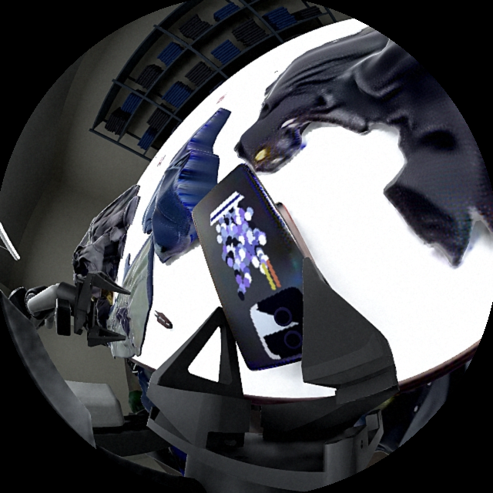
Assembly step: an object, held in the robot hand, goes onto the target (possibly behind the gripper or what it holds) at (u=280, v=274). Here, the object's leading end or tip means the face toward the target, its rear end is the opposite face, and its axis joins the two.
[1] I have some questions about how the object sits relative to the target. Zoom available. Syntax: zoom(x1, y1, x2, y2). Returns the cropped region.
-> zoom(120, 130, 410, 420)
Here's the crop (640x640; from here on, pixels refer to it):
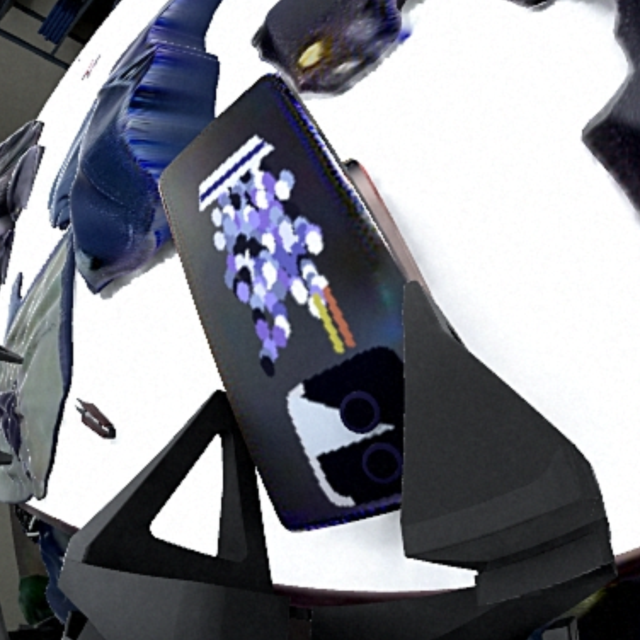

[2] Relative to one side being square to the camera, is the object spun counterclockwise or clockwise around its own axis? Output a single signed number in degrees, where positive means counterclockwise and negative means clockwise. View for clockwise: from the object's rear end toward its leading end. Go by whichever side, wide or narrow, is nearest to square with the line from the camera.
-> 34

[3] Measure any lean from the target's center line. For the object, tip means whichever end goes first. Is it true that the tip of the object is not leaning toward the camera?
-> Yes

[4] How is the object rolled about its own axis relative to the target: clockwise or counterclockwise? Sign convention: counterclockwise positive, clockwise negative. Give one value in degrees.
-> 1

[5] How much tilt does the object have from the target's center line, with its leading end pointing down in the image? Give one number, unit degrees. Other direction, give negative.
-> -7

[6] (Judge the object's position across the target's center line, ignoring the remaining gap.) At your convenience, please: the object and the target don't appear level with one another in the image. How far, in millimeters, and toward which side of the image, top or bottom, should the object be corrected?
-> Toward the bottom, 3.2 mm

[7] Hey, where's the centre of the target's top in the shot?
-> (355, 319)

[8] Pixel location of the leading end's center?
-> (292, 290)

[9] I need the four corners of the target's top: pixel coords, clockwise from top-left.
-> (258, 224), (352, 152), (498, 462), (346, 510)

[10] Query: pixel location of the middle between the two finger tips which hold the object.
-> (312, 355)

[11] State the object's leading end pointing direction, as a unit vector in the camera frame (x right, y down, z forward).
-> [0.56, 0.13, 0.82]

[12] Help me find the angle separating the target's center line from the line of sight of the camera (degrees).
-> 29

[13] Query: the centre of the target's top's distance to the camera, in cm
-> 17.5 cm

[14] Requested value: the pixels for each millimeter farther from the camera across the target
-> 1.9

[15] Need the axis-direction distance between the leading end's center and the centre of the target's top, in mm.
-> 49.2

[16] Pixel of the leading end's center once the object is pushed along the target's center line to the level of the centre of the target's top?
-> (357, 312)
